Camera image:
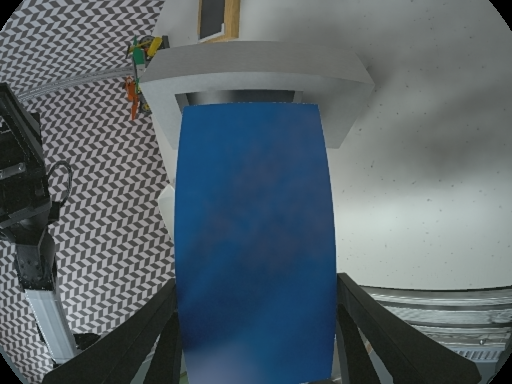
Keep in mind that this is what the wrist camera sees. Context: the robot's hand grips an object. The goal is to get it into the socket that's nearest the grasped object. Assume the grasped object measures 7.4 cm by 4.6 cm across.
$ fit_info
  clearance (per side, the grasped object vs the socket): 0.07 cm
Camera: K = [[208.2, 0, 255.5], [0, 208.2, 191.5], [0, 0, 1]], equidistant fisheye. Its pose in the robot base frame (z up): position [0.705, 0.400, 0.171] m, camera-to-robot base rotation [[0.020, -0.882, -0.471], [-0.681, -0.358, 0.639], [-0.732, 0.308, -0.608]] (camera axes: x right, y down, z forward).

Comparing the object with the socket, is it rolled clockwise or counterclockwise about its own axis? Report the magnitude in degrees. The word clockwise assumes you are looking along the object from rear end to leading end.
0°
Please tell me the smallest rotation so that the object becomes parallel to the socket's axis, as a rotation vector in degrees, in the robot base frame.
[-1, 7, 7]
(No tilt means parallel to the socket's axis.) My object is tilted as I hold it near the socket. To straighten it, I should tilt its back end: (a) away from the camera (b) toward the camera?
b
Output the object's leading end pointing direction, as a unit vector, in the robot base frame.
[0.76, 0.51, -0.40]
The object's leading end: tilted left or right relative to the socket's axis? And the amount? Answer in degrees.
1° left
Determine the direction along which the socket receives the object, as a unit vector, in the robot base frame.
[0.63, 0.59, -0.50]
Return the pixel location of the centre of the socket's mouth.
(239, 117)
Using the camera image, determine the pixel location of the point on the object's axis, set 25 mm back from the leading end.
(251, 160)
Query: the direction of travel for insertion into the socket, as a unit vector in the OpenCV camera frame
[-0.02, -0.92, 0.39]
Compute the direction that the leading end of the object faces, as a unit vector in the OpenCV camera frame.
[-0.03, -0.98, 0.21]
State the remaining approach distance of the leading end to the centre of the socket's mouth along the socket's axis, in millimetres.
7 mm
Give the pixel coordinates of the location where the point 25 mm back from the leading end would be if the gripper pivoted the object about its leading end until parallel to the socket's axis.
(251, 156)
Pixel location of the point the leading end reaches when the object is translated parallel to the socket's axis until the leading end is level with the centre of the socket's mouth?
(250, 116)
